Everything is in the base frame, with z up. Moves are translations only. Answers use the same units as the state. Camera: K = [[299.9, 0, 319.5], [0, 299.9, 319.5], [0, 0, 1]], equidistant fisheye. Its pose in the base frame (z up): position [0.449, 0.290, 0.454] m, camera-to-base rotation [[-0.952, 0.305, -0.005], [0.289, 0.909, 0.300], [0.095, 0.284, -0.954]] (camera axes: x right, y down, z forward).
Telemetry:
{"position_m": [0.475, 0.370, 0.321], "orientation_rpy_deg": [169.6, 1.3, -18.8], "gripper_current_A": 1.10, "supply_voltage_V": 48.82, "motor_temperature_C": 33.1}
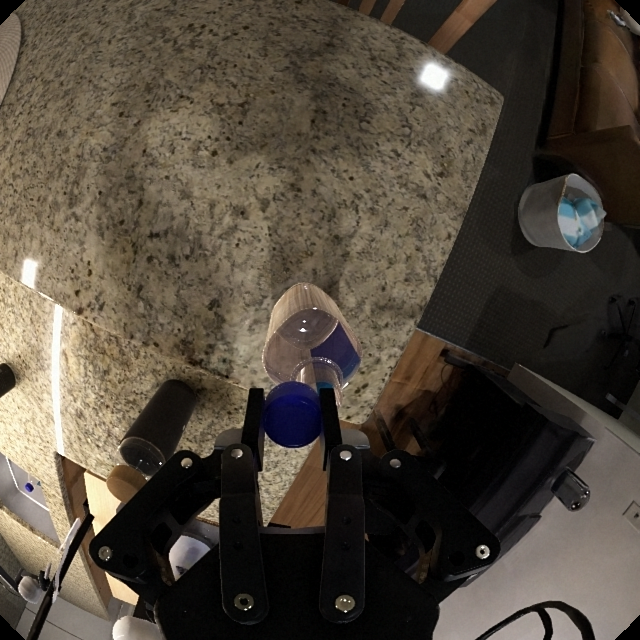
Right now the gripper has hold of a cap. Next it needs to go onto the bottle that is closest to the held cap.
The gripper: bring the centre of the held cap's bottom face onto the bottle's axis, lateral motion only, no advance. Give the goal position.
[0.461, 0.375, 0.321]
